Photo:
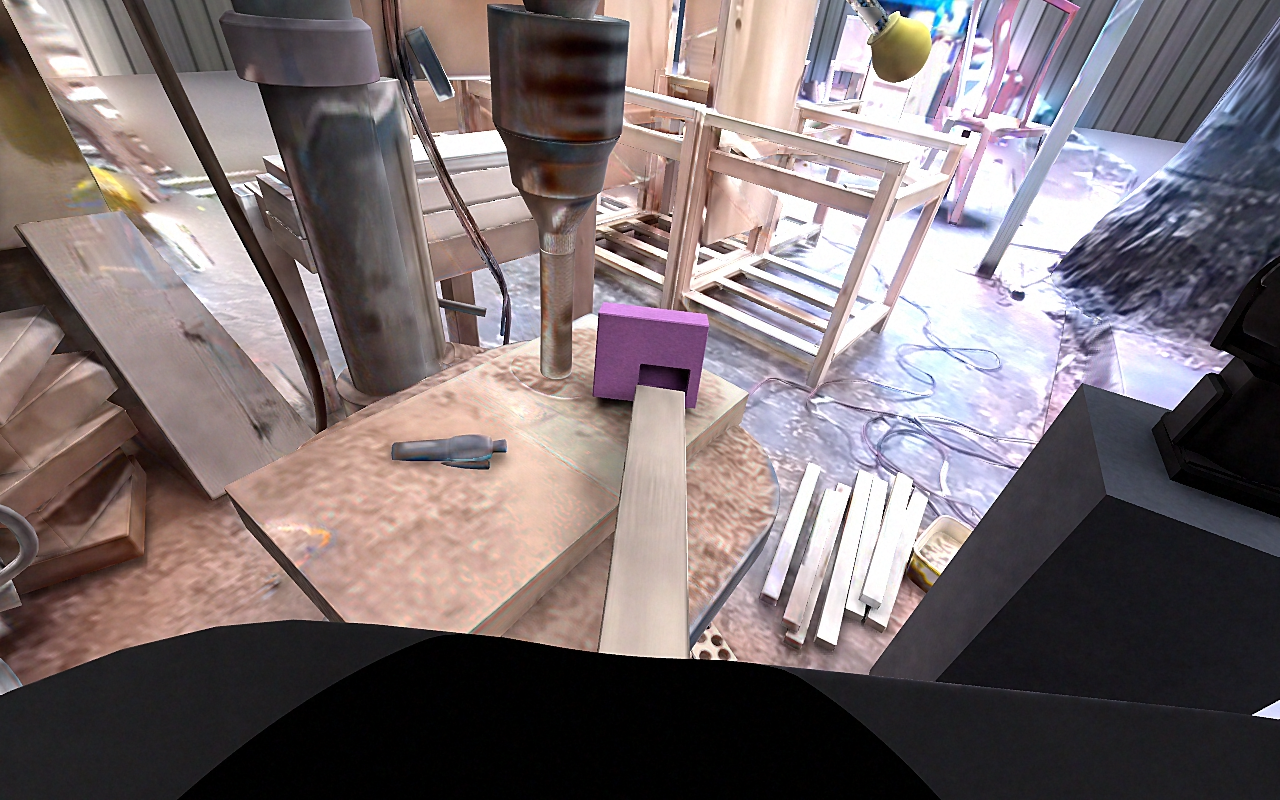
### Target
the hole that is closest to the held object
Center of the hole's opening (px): (663, 380)
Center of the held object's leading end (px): (658, 399)
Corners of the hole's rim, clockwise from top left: (639, 363), (690, 369), (686, 396), (636, 390)
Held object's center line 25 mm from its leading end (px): (656, 423)
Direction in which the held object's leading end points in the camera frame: [0.06, -0.51, 0.86]
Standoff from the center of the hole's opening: 21.3 mm
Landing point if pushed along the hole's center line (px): (659, 384)

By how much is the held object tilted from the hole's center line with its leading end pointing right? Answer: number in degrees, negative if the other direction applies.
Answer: 0

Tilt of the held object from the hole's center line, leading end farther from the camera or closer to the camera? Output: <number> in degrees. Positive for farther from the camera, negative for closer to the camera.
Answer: -6

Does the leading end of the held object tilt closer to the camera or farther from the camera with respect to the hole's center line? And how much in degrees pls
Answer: 6 deg closer

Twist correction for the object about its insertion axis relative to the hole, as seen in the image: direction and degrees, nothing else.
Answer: counterclockwise 2°

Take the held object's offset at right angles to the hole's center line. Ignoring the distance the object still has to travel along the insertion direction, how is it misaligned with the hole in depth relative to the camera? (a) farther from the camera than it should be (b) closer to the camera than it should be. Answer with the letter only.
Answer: a

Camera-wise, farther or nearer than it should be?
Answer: Farther
